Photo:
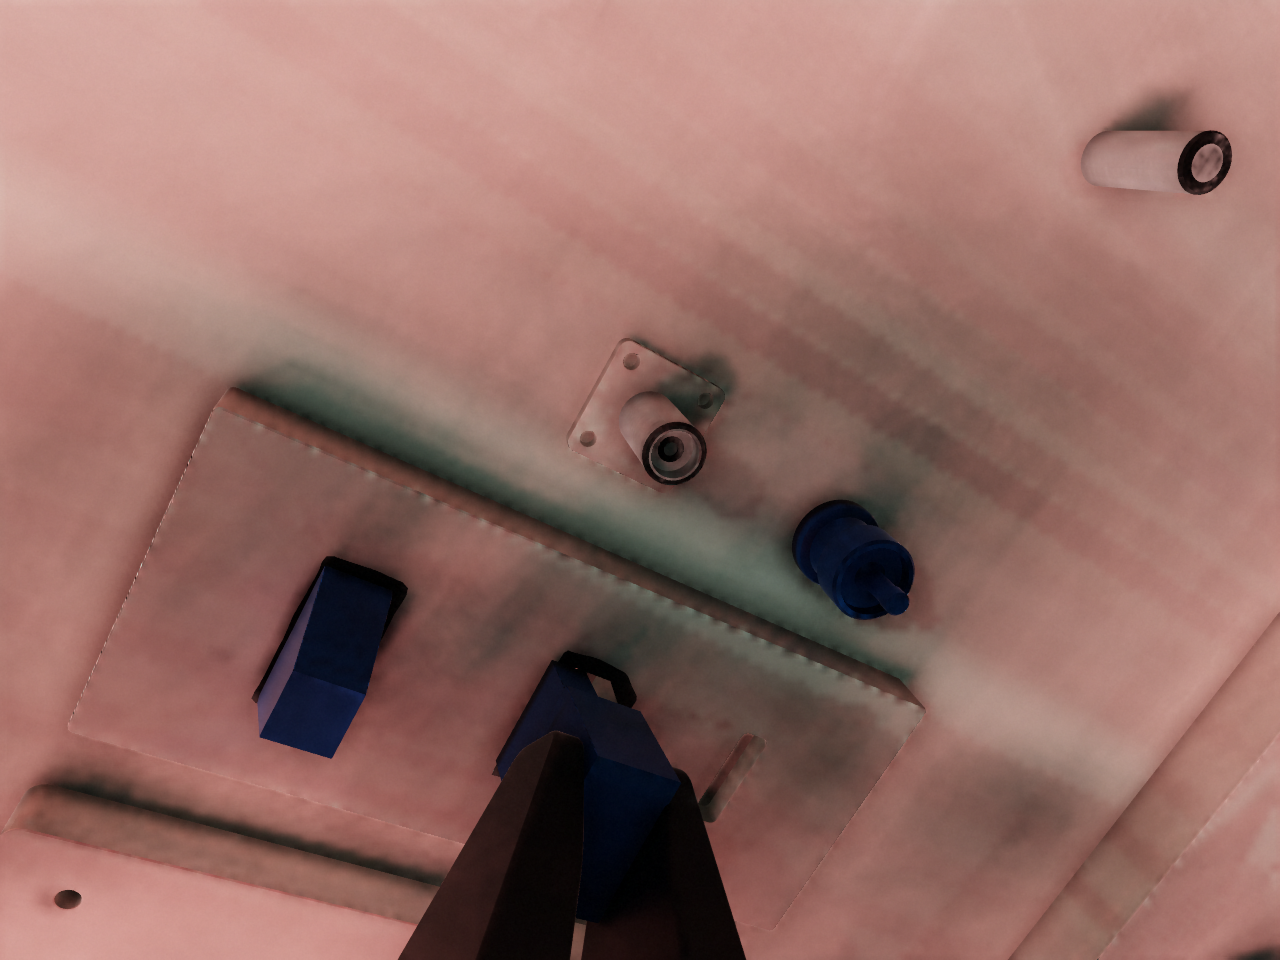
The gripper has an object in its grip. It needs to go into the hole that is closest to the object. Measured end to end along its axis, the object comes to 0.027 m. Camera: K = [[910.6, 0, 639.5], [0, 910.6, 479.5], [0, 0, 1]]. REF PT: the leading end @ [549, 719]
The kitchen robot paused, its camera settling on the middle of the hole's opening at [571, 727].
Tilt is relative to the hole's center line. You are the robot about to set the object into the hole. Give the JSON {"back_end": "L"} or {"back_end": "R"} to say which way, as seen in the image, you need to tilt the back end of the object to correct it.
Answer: {"back_end": "L"}
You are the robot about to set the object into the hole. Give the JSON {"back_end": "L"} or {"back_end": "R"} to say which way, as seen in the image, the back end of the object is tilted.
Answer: {"back_end": "R"}
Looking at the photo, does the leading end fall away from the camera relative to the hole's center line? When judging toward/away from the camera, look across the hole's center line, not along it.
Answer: no
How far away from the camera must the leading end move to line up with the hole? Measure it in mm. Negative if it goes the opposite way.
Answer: 3.0
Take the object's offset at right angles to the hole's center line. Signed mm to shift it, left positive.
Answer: -2.8 mm
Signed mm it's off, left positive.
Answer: 2.8 mm
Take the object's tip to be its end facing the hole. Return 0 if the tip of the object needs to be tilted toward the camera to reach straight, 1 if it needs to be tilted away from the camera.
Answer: 0
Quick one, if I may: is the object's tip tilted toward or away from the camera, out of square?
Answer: Away
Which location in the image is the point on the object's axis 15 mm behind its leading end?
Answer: [574, 781]
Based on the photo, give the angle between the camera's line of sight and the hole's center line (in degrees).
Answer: 37
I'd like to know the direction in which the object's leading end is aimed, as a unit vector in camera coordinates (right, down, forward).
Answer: [-0.30, -0.30, 0.90]
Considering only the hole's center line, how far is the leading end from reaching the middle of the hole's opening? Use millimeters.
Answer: 1.0 mm
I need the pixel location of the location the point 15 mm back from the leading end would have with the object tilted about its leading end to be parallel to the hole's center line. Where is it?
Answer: [565, 787]
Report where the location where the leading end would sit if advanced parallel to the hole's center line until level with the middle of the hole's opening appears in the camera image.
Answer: [549, 715]
